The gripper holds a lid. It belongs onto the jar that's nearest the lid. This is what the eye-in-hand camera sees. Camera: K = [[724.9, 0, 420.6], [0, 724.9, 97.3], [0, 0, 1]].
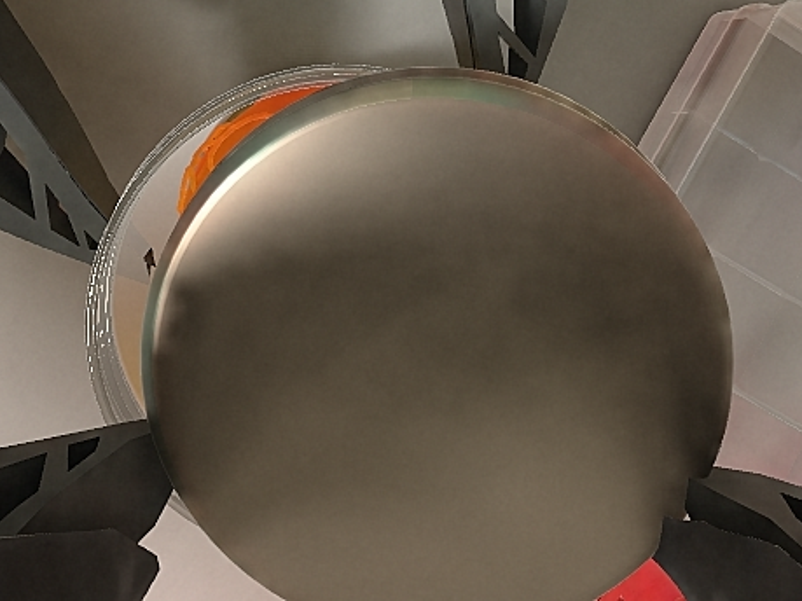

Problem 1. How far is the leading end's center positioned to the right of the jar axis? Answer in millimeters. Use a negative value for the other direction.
12.7
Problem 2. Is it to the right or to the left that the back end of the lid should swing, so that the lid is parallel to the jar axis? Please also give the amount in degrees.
right, 10°
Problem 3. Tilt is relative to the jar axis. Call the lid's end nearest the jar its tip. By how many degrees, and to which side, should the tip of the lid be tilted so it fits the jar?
10° to the left
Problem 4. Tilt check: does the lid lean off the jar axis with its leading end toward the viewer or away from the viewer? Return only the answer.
toward
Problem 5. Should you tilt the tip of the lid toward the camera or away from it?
away
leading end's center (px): [434, 345]
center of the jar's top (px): [344, 321]
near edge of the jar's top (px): [281, 79]
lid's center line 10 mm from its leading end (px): [434, 379]
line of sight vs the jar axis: 20°
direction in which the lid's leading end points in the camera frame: [0.02, -0.13, 0.99]
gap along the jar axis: 12.6 mm
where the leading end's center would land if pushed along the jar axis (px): [422, 316]
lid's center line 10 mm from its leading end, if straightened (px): [446, 373]
